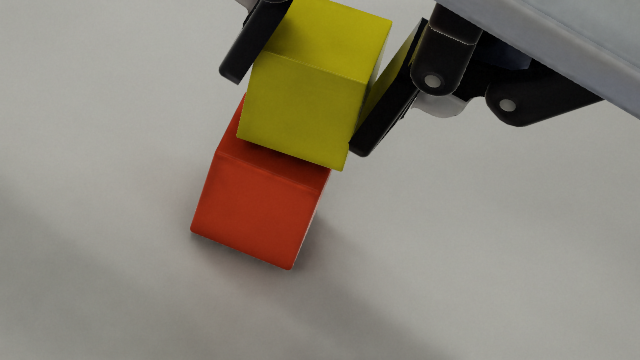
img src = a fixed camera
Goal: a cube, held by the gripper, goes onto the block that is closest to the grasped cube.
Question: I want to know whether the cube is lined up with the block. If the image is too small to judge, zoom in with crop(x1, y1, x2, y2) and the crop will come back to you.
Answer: crop(160, 0, 490, 330)
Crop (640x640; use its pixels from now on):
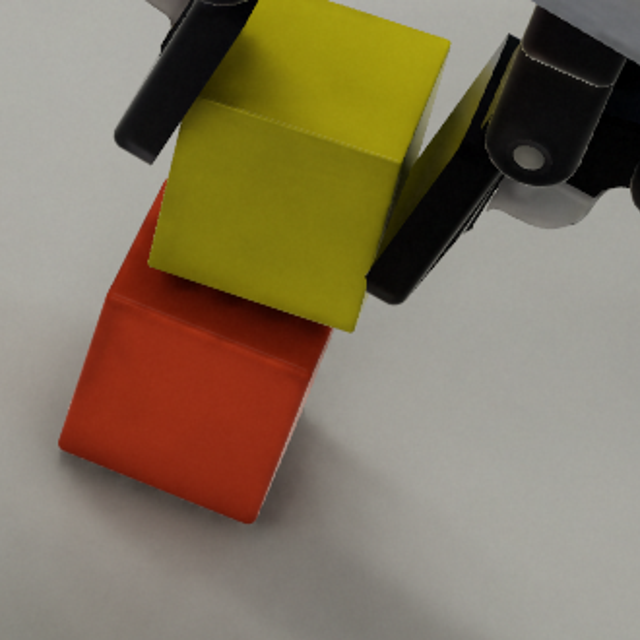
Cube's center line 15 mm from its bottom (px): [299, 152]
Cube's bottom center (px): [277, 237]
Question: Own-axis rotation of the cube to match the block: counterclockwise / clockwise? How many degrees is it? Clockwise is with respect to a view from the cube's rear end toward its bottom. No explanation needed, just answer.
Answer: 0°
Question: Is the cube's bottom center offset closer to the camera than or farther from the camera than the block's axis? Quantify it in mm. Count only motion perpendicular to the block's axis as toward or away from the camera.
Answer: 5.1 mm farther
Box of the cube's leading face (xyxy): [146, 143, 403, 336]
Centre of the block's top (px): [238, 270]
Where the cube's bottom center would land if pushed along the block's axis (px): [270, 256]
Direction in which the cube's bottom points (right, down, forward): [-0.21, 0.74, 0.64]
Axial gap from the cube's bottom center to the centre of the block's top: 3.6 mm
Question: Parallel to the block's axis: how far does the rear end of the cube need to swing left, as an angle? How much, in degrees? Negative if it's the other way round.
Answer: -3
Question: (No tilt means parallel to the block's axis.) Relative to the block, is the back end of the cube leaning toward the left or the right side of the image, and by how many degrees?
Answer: Toward the left side, 3 degrees
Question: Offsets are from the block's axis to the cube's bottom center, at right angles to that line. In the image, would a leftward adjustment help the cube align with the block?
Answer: Yes
